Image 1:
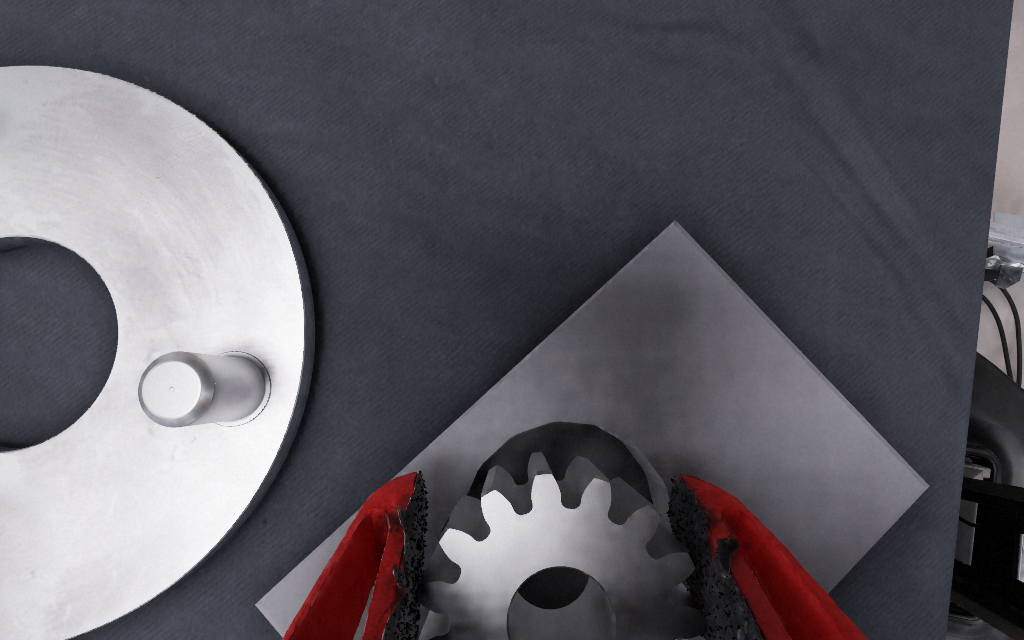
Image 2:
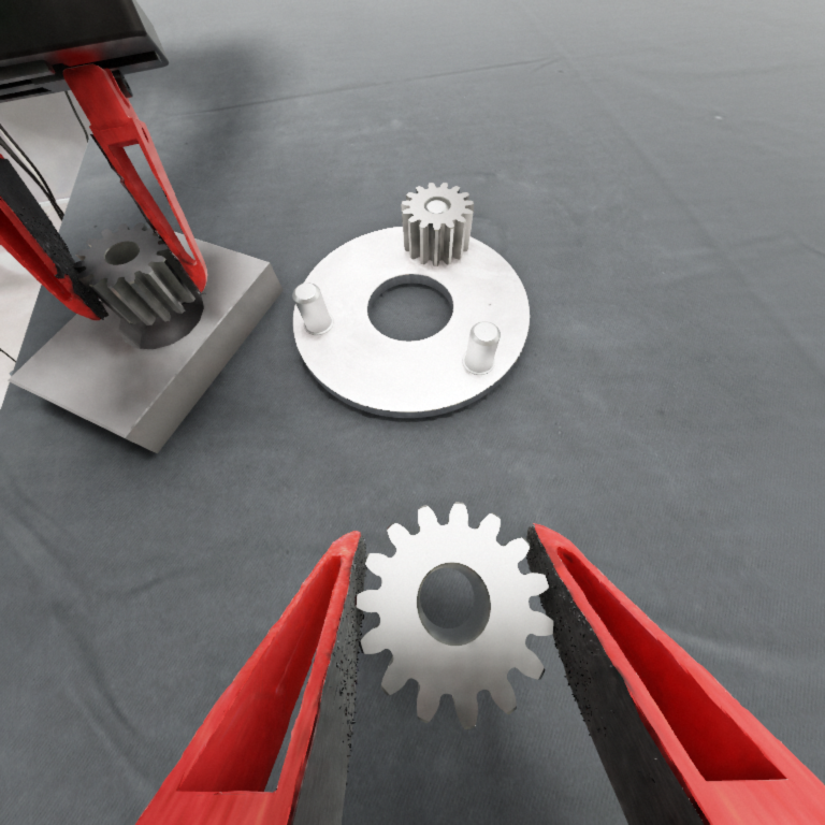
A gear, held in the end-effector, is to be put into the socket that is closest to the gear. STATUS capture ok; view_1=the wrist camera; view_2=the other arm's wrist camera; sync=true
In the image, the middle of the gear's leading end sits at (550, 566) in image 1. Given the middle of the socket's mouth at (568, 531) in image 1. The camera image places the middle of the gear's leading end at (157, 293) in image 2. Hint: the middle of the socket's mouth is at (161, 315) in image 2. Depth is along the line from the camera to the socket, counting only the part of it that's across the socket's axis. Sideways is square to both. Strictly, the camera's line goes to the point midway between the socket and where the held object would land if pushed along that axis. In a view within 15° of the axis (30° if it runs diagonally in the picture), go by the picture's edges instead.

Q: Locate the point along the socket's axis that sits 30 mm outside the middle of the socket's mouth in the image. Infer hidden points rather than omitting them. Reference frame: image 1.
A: (595, 582)
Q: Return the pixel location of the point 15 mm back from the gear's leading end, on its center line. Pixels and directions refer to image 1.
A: (555, 595)
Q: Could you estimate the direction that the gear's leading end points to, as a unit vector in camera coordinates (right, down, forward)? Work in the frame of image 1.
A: [0.01, 0.13, 0.99]
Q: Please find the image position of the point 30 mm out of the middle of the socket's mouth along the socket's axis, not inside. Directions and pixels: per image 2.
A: (118, 272)
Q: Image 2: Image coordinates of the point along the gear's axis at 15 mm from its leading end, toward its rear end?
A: (138, 271)
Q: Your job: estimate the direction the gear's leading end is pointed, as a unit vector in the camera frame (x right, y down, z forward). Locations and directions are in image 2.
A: [-0.01, 0.43, 0.90]
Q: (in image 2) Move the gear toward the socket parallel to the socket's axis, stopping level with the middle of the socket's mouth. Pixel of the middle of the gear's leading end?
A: (170, 307)
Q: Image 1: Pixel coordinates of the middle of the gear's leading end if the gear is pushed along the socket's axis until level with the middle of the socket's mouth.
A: (544, 550)
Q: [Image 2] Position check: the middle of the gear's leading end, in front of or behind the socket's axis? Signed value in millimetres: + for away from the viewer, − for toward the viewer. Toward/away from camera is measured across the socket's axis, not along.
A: 2
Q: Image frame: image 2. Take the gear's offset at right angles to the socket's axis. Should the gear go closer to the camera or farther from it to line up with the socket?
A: Closer
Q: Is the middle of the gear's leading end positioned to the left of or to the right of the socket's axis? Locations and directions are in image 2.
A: right
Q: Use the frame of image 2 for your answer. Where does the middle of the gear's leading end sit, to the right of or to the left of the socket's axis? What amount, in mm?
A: right, 6 mm
